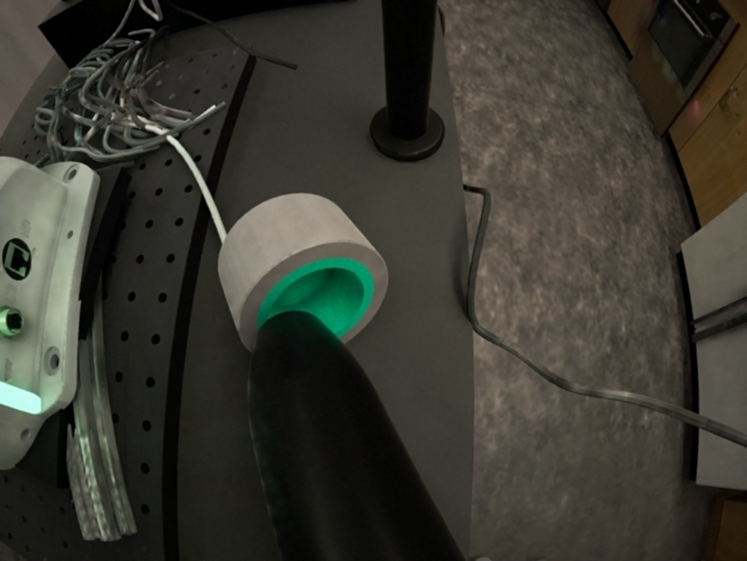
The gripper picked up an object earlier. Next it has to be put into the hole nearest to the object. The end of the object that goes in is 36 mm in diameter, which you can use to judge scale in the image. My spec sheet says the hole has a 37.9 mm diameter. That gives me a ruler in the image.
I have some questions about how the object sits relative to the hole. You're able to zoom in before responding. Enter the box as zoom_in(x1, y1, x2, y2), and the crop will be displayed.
zoom_in(80, 131, 510, 561)
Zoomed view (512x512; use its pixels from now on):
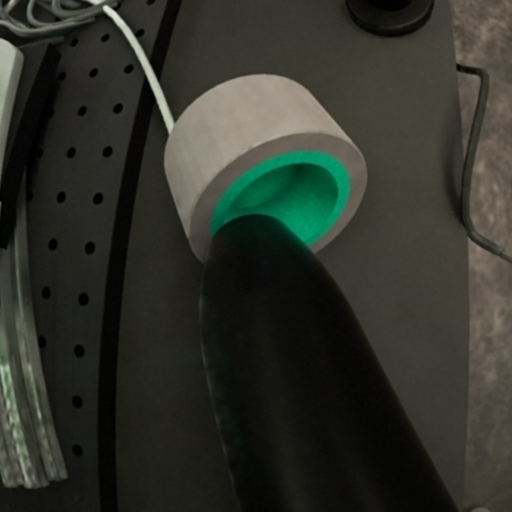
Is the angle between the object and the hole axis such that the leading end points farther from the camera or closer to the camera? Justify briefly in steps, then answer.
If it were straight, the object would be seen about 53° from end-on
It's seen about 44° from end-on
Its rear end leans 53 - 44 = 9° closer to the camera, so its leading end points farther from the camera
Final answer: Farther
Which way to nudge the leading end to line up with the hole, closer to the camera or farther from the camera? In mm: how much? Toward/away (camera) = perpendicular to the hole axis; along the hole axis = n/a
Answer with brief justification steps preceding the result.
Leading end at (249, 243), hole at (283, 212)
Gap along the axis ≈ 4.0 mm
Pushed straight in, it lands at (244, 234)
Its miss has a component of 0.9 px farther from the camera
Scale that way ≈ 2.06 px/mm
Offset = 0.9 / 2.06 = 0.4 mm
Final answer: 0.4 mm closer
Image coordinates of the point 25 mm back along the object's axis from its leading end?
(269, 307)
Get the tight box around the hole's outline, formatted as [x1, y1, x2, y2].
[224, 163, 338, 255]
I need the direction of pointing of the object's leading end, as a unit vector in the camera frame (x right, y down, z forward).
[-0.36, -0.56, 0.75]
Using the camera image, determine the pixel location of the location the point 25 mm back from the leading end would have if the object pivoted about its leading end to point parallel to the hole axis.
(283, 310)
